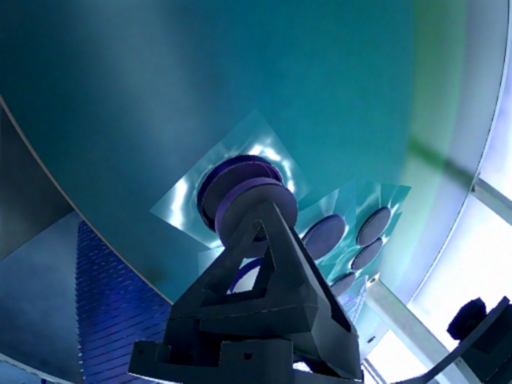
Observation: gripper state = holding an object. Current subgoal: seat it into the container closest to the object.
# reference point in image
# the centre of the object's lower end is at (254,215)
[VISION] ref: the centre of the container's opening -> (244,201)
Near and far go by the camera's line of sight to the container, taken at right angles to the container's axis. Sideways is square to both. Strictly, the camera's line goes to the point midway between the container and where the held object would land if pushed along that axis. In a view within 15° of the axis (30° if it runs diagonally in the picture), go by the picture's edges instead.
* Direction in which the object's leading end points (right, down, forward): [-0.42, -0.40, 0.82]
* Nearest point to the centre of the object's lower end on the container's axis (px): (251,211)
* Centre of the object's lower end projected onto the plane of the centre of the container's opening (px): (246,205)
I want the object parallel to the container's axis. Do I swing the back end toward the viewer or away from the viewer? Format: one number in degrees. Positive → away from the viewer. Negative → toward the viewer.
9
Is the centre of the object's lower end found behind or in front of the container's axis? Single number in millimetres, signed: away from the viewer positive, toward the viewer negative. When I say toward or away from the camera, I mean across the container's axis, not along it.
4.7
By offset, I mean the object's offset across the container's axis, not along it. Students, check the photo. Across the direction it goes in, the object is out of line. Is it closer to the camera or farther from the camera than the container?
Farther
